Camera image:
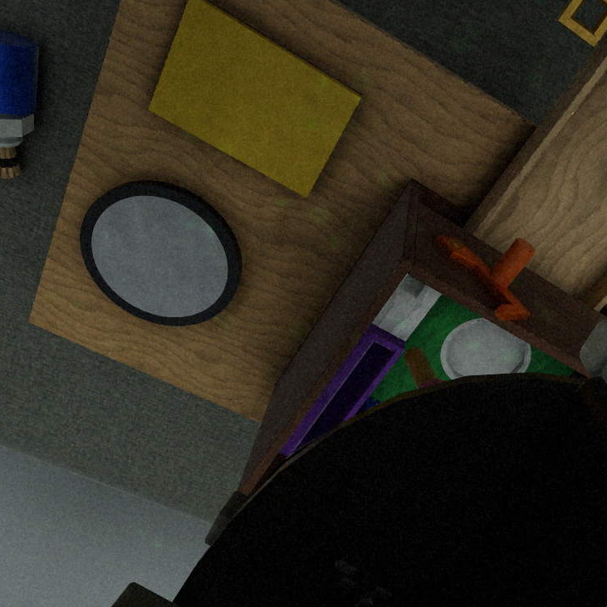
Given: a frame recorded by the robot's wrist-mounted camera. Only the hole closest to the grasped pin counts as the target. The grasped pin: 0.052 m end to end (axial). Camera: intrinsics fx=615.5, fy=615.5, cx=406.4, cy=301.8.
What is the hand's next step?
Tilt the grasped pin's rear end 13 deg left and 11 deg farther from the camera, pivoting on its leading end. Shift the grasped pin 1.7 mm left and 5.6 mm farther from the camera. Then push it straight in.
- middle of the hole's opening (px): (411, 285)
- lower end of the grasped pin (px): (412, 352)
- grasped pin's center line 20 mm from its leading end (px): (426, 381)
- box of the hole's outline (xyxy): [397, 271, 426, 297]
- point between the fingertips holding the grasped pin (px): (452, 426)
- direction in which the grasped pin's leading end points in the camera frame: [-0.19, -0.34, 0.92]
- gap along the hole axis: 52.7 mm
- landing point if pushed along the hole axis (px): (417, 272)
